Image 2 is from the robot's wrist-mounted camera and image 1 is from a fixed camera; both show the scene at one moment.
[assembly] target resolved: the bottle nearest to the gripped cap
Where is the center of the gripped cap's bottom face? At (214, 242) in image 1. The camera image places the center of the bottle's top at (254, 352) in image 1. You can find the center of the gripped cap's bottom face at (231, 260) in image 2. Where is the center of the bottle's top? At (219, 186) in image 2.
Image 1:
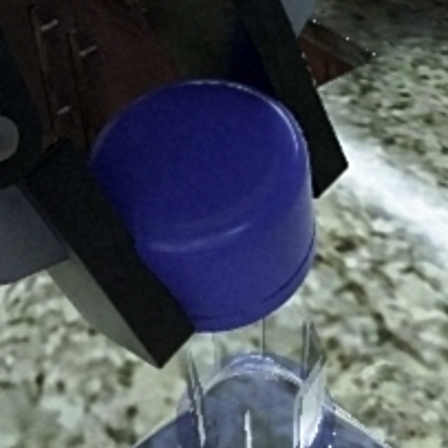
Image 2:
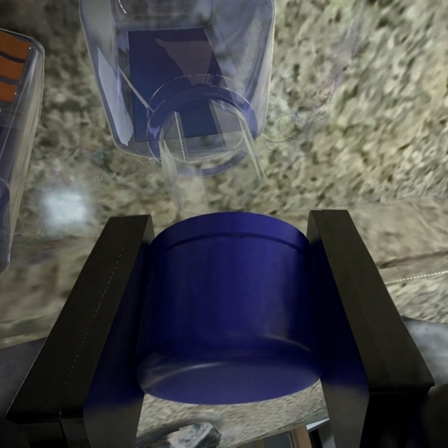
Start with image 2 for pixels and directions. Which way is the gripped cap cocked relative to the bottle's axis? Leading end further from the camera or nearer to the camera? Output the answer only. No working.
Nearer
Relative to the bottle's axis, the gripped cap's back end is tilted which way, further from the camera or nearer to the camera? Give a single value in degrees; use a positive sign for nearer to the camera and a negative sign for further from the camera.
-2
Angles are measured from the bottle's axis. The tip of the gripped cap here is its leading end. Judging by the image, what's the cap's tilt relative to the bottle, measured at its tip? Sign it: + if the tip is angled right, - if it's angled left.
13°
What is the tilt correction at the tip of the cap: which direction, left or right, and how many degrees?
Left, 13°
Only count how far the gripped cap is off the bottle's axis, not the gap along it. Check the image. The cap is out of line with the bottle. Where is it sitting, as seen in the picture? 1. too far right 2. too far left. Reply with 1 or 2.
2
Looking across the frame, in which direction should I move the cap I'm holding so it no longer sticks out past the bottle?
To the right.
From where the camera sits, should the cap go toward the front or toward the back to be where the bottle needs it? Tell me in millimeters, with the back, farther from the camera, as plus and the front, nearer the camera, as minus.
+6.0 mm
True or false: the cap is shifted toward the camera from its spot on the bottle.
True
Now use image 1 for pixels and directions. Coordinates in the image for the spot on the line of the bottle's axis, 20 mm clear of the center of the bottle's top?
(253, 277)
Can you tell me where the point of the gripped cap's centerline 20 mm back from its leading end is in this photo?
(193, 162)
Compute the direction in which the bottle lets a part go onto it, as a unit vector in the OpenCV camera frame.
[-0.03, 0.55, 0.83]
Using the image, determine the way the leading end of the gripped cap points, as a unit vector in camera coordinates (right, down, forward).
[0.06, 0.38, 0.92]
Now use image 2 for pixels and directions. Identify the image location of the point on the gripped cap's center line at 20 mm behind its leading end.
(231, 370)
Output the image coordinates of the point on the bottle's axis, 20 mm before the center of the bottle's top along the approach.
(236, 250)
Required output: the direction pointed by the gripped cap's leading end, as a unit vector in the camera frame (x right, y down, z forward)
[-0.07, -0.76, 0.65]
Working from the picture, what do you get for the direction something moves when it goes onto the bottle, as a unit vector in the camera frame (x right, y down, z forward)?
[-0.28, -0.70, 0.66]
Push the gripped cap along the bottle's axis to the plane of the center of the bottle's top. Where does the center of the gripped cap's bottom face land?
(208, 171)
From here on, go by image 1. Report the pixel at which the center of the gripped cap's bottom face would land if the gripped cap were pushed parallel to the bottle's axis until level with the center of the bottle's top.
(221, 344)
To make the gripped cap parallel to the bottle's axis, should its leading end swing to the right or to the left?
Left
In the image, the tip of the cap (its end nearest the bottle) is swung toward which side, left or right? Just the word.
right
